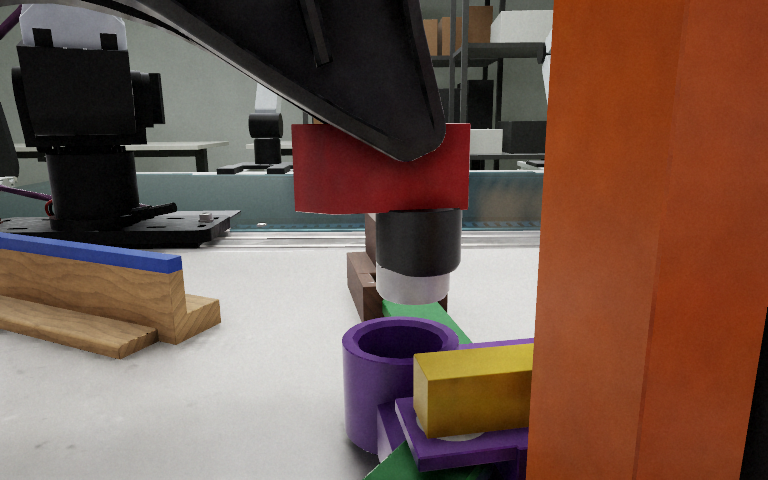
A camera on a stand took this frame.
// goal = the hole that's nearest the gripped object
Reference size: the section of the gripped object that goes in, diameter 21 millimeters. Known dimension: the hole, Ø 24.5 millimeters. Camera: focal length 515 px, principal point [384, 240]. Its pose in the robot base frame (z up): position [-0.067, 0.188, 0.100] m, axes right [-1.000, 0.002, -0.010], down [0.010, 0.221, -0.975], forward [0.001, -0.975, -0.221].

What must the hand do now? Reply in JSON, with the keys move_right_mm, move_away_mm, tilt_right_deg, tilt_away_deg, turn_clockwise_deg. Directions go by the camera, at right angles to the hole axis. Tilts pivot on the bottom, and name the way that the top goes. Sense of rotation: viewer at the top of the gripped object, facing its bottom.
{"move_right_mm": -3.6, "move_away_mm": -0.8, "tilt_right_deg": 0, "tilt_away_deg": 0, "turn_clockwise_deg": 0}
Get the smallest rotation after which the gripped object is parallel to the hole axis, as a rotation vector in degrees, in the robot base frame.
[0, 0, 0]
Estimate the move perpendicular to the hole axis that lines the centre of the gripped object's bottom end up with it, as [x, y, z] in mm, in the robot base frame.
[3.6, 0.7, 0.0]
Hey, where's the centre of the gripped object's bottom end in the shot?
[412, 294]
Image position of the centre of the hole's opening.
[400, 337]
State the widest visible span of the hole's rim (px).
91
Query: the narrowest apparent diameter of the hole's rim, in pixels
37
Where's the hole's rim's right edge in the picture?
[446, 337]
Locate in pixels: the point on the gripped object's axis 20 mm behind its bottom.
[413, 226]
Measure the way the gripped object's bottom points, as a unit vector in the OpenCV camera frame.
[0.01, 0.97, 0.23]
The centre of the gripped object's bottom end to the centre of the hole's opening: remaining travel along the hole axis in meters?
0.0130 m
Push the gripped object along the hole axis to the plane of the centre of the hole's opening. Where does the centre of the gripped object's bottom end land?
[412, 336]
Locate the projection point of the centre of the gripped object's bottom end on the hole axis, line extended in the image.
[400, 295]
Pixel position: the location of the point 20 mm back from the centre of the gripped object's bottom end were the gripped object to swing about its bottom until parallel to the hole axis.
[412, 225]
